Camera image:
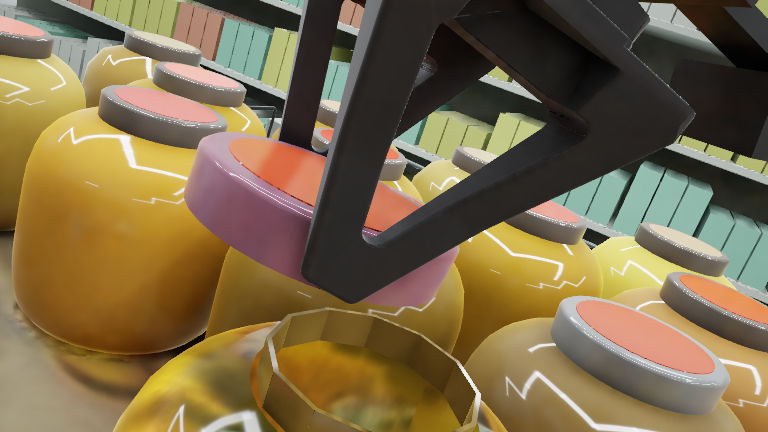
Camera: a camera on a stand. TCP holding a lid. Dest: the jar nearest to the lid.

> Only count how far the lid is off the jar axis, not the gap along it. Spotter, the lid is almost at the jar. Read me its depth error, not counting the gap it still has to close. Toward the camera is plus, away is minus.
-4.0 mm
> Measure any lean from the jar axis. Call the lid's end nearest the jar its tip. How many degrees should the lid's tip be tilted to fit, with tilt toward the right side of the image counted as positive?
5°
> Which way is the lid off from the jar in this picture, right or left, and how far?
Left, 27.0 mm
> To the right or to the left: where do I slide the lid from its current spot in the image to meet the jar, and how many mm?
To the right, 27.0 mm
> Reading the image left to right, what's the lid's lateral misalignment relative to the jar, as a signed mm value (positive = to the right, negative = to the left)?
-27.0 mm
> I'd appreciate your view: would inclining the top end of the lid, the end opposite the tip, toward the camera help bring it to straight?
Yes
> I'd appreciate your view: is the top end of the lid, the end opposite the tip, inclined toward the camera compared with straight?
No
